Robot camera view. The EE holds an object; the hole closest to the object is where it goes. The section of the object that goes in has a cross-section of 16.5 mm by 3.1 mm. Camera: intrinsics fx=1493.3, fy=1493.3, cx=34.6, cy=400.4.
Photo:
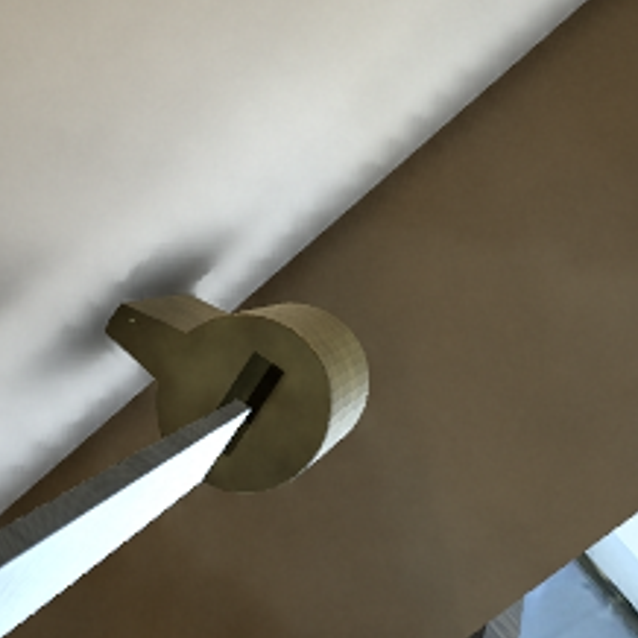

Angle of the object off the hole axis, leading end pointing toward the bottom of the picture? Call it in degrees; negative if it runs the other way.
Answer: -1
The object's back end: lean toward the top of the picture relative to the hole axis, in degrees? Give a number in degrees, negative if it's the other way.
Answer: -1
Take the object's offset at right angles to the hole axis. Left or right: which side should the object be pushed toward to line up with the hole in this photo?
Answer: left
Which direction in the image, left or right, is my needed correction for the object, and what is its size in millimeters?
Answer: Left, 7.4 mm
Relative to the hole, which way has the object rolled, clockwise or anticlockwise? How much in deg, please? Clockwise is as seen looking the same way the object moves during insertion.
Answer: clockwise, 2 degrees
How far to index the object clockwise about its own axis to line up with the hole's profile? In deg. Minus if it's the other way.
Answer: -2
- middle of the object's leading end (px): [218, 440]
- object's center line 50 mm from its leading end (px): [139, 494]
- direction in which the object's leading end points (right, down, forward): [0.33, -0.12, 0.94]
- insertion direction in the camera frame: [0.33, -0.10, 0.94]
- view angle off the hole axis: 13 degrees
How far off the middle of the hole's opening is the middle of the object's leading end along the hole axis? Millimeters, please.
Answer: Can't tell exactly when looking along the axis: roughly 38 to 69 mm. A side view would help.
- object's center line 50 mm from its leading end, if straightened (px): [137, 487]
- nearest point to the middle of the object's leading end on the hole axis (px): [174, 437]
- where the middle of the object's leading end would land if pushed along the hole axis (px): [278, 406]
